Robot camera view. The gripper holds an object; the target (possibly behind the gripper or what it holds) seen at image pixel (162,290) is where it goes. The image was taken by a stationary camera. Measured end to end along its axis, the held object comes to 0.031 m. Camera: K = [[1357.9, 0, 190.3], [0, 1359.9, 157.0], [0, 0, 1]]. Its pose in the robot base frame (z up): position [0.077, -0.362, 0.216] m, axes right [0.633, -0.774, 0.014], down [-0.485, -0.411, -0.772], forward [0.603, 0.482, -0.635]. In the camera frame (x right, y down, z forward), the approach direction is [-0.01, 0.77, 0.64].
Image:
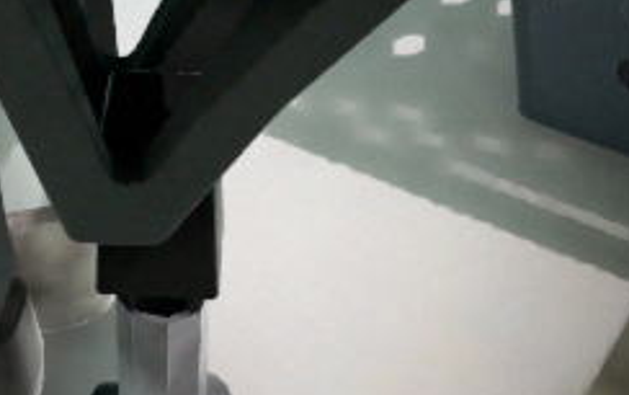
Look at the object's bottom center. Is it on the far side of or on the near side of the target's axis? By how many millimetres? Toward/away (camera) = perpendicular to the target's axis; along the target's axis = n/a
4.2 mm to the far side

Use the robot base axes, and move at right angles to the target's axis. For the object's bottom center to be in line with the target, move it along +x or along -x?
-x

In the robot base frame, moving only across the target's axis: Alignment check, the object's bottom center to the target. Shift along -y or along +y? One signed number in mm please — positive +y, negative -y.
-3.0

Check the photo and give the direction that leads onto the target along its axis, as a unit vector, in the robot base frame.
[0.00, 0.00, -1.00]

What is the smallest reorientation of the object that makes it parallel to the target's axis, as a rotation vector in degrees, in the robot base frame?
[0, 0, 0]

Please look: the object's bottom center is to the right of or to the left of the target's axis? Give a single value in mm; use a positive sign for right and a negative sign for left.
-0.3

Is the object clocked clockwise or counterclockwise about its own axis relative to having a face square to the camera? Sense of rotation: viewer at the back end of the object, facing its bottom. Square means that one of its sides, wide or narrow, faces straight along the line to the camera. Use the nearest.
clockwise

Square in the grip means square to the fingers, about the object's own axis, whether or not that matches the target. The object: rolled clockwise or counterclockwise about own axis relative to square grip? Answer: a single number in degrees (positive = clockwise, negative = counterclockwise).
9

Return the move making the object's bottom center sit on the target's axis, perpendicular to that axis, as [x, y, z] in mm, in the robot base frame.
[-3.0, -3.0, 0.0]

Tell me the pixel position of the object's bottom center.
(161, 253)

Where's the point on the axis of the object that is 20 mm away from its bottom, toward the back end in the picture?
(160, 158)

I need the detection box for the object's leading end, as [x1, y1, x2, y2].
[93, 210, 224, 300]

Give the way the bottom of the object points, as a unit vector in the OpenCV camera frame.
[-0.01, 0.77, 0.64]

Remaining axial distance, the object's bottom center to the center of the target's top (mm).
4.0 mm

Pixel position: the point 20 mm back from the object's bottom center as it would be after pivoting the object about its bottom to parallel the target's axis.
(161, 157)

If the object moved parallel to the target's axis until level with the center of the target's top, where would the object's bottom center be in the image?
(161, 271)
